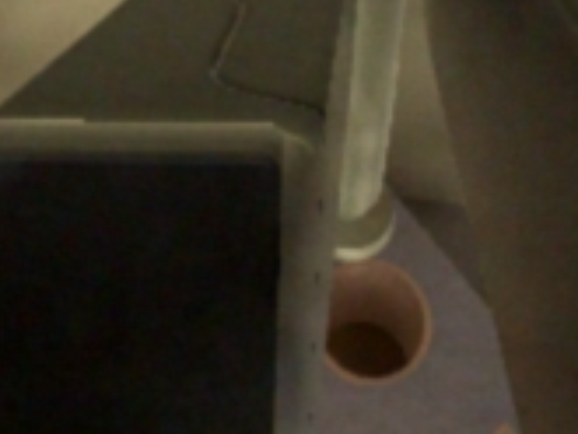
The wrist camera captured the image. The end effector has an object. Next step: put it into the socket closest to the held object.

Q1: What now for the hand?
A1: Tilt the object's tail end 10 degrees nearer to the camera, pivoting on its leading end. Shift the object 4.6 mm to the right and 1.4 mm nearer to the camera. Then slide it straight in.
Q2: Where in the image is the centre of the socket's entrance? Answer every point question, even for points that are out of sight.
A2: (370, 320)
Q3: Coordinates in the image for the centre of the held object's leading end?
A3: (346, 225)
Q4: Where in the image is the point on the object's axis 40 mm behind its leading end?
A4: (370, 6)
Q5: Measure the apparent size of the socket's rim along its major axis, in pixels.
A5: 115 px
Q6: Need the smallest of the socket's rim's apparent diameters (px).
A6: 107 px
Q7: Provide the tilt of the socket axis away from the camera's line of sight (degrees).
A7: 17 degrees
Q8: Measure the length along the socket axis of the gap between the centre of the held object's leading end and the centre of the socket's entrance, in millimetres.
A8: 28.4 mm
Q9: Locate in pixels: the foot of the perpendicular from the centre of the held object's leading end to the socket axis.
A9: (384, 245)
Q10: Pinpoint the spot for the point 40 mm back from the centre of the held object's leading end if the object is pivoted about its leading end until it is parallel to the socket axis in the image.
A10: (363, 67)
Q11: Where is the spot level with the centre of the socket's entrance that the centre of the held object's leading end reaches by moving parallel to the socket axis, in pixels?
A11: (337, 302)
